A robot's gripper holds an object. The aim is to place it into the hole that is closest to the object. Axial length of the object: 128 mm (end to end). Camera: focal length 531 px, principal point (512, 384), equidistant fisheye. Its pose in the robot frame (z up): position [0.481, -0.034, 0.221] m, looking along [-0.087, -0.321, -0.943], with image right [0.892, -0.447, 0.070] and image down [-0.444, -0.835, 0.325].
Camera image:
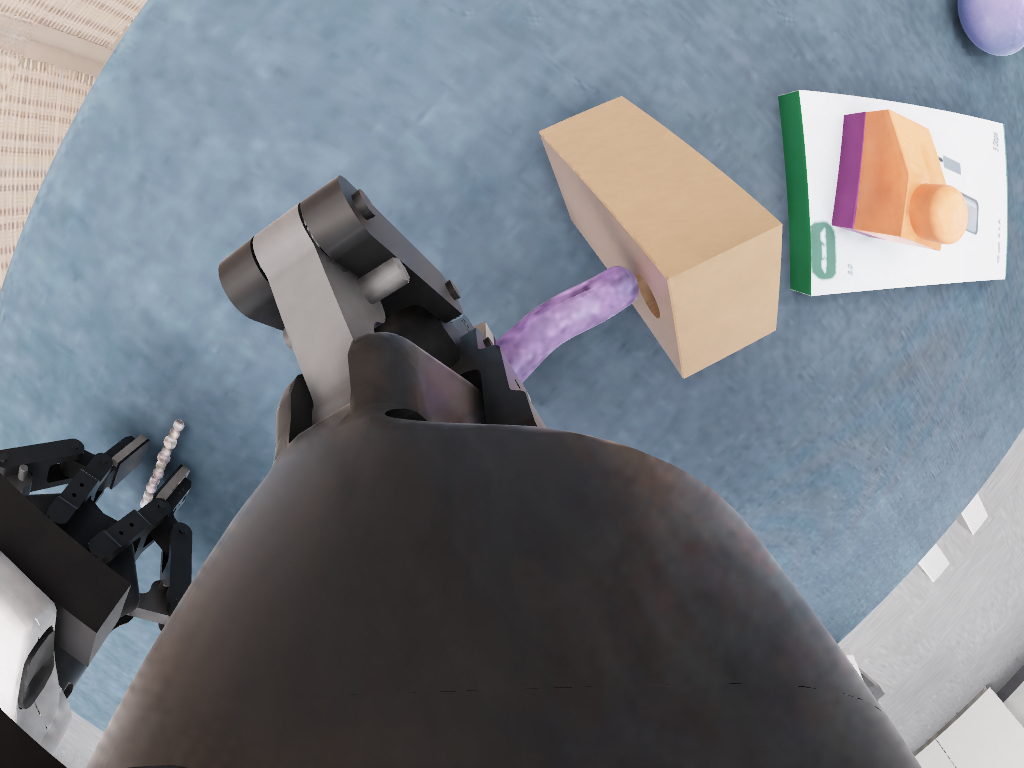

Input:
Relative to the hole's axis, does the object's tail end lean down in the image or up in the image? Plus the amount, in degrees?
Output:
3.7° down
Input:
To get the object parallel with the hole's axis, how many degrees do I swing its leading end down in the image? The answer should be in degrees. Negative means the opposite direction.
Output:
+3.7
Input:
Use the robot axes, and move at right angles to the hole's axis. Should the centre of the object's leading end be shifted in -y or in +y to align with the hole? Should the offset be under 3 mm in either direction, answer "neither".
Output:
-y
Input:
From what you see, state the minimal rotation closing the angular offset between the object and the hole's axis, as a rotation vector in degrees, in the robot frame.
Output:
[0, -11, -1]
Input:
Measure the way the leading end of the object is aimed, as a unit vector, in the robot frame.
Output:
[0.98, 0.01, -0.20]
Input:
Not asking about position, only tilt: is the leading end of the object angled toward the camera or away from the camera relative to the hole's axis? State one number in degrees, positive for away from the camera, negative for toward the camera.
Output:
+10.7
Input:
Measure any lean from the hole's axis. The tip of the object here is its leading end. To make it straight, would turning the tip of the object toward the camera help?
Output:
Yes
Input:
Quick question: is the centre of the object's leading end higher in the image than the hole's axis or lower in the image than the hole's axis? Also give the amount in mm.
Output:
7.5 mm higher
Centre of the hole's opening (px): (647, 296)
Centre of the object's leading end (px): (634, 278)
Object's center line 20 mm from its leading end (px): (587, 305)
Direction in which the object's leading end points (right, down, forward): [0.86, -0.51, 0.09]
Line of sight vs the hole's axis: 77.6°
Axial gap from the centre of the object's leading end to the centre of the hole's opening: 1.5 mm
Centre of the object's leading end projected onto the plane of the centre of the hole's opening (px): (638, 277)
